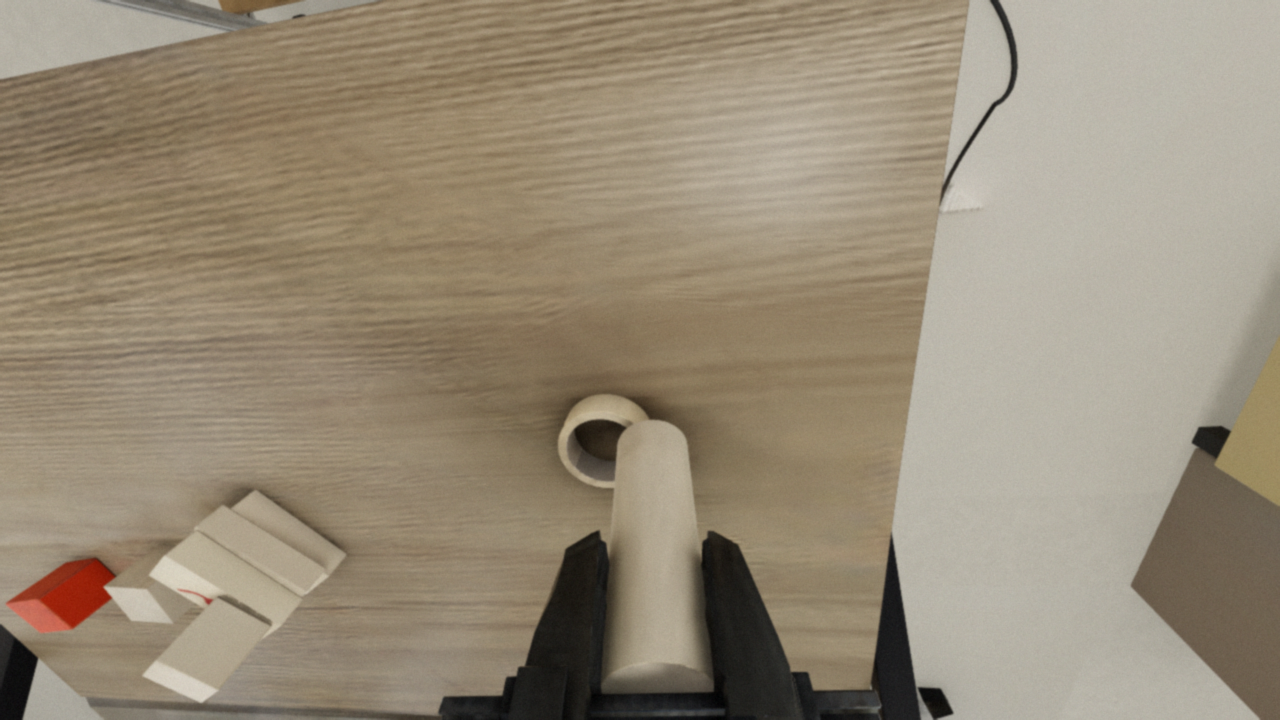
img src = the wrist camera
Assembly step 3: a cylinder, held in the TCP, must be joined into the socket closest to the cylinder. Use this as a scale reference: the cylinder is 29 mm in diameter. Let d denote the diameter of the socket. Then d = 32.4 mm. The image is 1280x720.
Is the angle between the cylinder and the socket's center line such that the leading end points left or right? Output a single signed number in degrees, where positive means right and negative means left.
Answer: -6

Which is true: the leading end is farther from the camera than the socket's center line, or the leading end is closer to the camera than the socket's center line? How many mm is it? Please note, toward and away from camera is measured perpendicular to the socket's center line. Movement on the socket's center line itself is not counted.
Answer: 10 mm closer

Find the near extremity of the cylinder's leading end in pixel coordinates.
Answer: x=659, y=419

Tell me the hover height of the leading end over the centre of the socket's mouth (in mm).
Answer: 3

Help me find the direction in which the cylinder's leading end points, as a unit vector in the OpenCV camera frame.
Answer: [0.01, -0.51, 0.86]

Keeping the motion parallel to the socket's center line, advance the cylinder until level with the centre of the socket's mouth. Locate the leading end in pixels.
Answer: x=652, y=443

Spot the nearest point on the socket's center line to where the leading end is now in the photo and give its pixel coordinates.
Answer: x=602, y=455

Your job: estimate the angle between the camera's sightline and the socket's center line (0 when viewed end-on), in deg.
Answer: 39

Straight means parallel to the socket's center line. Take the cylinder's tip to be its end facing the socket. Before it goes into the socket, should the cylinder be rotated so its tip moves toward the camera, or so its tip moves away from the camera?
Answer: It should be rotated so its tip moves away from the camera.

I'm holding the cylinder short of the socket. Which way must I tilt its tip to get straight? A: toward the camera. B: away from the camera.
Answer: B

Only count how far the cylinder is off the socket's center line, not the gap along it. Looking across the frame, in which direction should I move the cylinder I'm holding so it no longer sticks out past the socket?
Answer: To the left.

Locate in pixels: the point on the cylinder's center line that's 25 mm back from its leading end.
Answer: x=653, y=492
